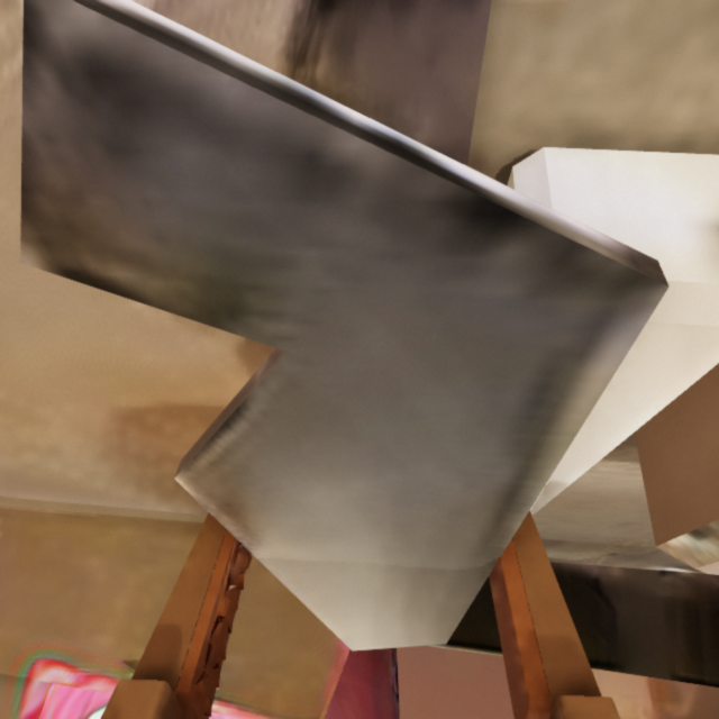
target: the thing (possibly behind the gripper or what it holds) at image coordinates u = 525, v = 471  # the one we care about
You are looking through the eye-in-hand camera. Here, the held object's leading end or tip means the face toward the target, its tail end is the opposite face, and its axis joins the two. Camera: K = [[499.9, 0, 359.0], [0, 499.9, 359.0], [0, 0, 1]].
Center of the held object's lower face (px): (357, 555)
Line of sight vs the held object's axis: 72.8°
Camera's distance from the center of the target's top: 13.5 cm
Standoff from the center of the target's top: 25.4 mm
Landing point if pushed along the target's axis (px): (367, 440)
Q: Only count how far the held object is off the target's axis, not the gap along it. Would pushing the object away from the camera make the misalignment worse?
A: No
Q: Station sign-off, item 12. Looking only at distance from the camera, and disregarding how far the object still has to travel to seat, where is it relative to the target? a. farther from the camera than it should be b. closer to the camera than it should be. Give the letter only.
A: b
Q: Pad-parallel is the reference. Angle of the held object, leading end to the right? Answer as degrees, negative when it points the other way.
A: +3.1
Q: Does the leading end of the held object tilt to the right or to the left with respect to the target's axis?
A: Left
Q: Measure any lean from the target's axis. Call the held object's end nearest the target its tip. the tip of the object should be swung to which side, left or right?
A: right
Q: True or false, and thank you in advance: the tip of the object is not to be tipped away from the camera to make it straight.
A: True
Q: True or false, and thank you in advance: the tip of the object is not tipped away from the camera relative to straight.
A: False
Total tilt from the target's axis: 8.7°
